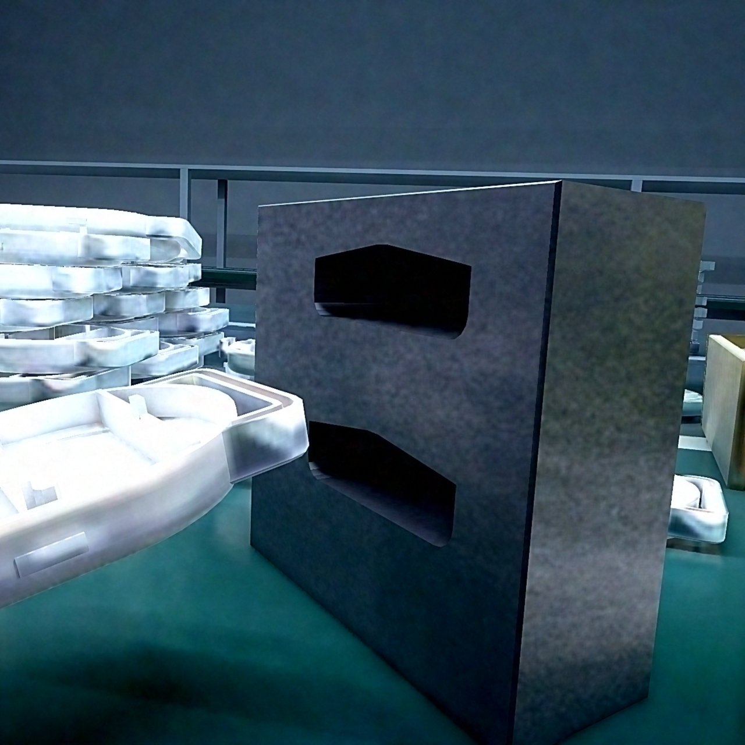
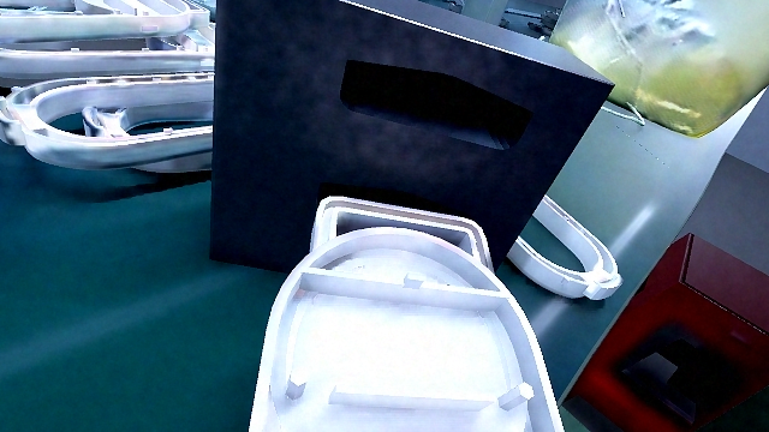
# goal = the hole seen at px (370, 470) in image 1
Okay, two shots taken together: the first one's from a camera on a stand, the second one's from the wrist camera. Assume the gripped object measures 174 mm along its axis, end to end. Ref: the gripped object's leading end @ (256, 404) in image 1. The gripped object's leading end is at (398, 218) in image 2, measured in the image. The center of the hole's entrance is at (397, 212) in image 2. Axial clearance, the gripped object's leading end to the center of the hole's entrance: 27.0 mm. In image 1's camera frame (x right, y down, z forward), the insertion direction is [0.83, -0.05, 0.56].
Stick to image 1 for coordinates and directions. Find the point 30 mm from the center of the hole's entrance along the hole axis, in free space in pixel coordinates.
(253, 488)

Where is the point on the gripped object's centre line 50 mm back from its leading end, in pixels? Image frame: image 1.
(9, 483)

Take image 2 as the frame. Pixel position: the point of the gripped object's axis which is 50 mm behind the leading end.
(411, 401)

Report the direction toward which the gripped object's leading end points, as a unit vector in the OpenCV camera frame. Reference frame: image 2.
[-0.03, -0.76, 0.65]

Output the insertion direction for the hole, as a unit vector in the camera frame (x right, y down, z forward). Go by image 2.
[-0.02, -0.61, 0.79]

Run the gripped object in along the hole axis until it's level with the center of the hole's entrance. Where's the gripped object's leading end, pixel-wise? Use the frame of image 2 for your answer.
(395, 171)

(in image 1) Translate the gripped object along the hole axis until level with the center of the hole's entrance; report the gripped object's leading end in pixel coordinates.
(359, 396)

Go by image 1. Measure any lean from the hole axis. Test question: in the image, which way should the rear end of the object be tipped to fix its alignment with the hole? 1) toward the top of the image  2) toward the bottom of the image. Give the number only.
1

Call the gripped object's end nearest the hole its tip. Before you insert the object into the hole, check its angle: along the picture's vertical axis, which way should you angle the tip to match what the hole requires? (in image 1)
Down

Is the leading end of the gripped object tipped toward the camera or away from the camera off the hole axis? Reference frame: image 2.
toward

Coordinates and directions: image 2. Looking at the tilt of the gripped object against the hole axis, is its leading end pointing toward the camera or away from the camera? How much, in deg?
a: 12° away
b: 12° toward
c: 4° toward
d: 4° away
b
